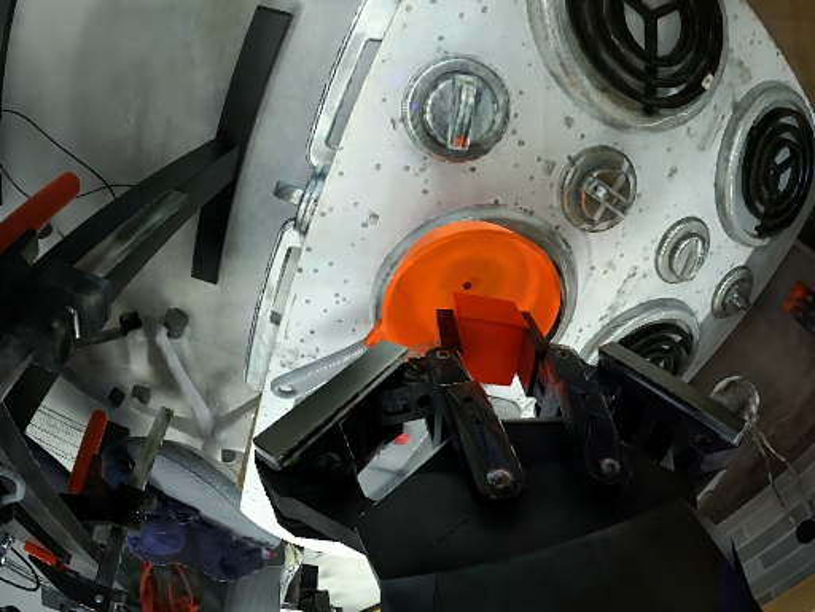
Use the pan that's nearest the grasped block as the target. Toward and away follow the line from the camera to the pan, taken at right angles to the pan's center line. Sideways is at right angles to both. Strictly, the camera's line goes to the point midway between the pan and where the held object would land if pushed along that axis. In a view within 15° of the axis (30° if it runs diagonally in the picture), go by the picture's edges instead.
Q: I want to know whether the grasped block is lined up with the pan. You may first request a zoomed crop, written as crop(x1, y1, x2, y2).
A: crop(300, 150, 640, 490)
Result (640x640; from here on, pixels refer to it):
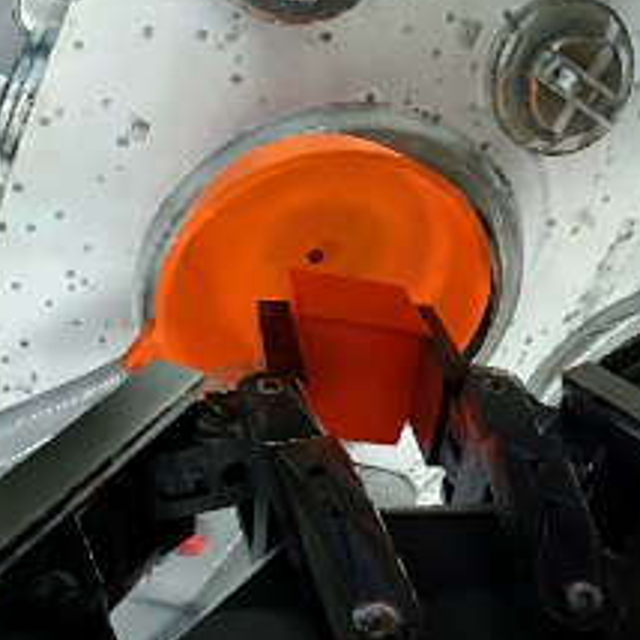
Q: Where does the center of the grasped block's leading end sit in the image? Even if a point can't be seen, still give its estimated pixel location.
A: x=334, y=328
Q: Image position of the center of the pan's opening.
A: x=329, y=309
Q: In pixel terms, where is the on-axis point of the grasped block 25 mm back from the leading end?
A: x=350, y=377
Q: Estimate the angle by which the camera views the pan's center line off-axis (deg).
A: 39°
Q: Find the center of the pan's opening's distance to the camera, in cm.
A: 18.8 cm
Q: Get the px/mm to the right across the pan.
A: 3.8
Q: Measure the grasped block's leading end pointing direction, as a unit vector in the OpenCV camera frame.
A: [0.02, -0.39, 0.92]
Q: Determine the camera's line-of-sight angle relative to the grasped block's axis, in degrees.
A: 27°
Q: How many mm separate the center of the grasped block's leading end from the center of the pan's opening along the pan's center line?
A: 8 mm
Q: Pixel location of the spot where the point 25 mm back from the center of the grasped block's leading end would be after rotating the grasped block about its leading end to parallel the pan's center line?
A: x=357, y=396
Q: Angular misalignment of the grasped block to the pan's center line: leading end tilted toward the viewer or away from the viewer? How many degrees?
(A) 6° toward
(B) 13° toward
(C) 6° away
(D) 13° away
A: D
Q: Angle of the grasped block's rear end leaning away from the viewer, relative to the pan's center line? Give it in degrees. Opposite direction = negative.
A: -13
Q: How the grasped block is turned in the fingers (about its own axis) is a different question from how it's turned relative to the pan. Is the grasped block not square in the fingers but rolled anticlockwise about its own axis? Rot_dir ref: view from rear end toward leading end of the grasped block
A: No
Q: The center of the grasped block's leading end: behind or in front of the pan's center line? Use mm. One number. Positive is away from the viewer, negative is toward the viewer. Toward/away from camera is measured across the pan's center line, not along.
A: 0
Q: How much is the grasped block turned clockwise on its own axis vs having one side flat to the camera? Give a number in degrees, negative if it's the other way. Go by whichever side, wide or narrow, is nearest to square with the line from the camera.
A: +30
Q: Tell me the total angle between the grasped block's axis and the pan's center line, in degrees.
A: 13°
